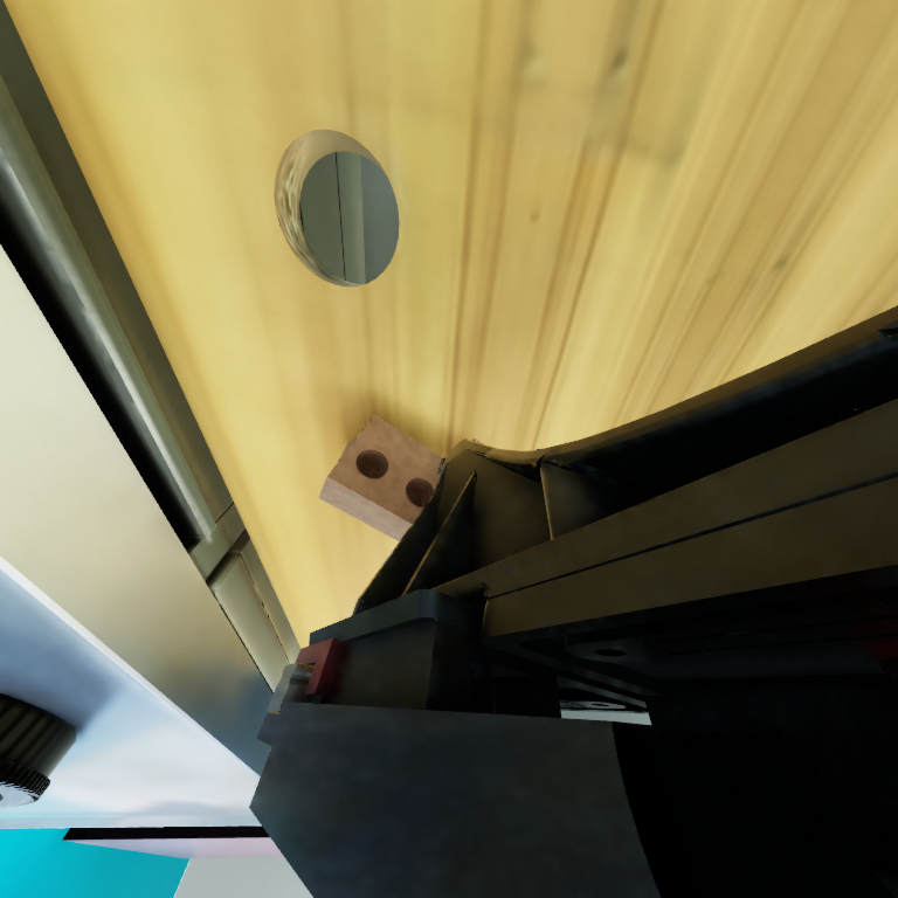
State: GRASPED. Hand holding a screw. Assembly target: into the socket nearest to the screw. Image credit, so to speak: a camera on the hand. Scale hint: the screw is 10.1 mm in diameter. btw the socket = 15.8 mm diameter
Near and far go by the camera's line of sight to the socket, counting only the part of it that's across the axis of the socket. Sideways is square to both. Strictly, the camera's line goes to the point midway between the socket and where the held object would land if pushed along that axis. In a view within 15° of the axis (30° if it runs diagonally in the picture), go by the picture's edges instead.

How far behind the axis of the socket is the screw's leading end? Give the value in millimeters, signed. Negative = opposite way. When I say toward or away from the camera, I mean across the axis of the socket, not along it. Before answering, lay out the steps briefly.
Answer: Leading end at [439, 475], socket at [420, 492]
Gap along the axis ≈ 14.2 mm
Pushed straight in, it lands at [427, 487]
Its miss has a component of 8.4 px away from the viewer
Scale that way ≈ 1.65 px/mm
Offset = 8.4 / 1.65 = 5.1 mm
Final answer: 5.1
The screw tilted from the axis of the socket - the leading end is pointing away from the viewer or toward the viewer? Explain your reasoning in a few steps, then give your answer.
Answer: If it were straight, the screw would be seen about 38° from end-on
It's seen about 53° from end-on
Its tail end leans 53 - 38 = 15° away from the viewer, so its leading end points toward the viewer
Final answer: toward
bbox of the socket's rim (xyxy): [405, 477, 434, 507]
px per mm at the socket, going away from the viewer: 1.7
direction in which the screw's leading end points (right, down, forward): [-0.61, 0.60, 0.52]
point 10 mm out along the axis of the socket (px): [429, 484]
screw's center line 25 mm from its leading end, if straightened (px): [467, 450]
